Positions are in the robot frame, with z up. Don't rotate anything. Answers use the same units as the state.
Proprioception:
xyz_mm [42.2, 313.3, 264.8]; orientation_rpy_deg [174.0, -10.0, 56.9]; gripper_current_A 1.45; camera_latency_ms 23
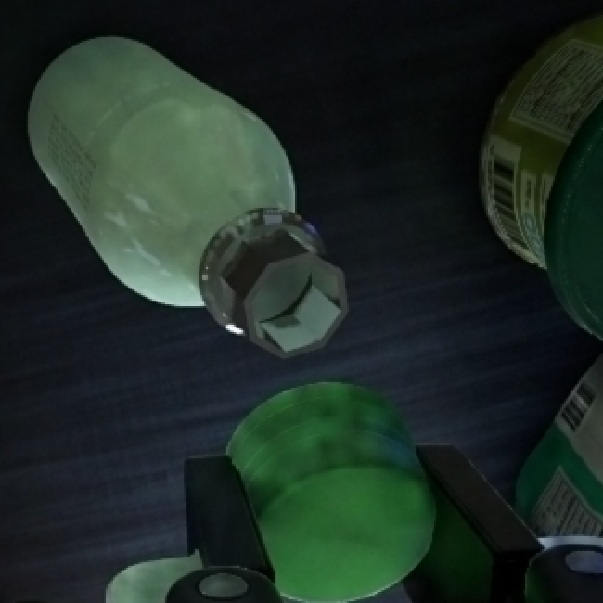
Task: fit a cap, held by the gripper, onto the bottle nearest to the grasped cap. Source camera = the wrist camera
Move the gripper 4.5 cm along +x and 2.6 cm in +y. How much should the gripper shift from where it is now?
[45.0, 26.0, 0.0]
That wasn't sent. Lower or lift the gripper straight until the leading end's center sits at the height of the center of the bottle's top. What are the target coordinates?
[42.2, 313.3, 209.6]
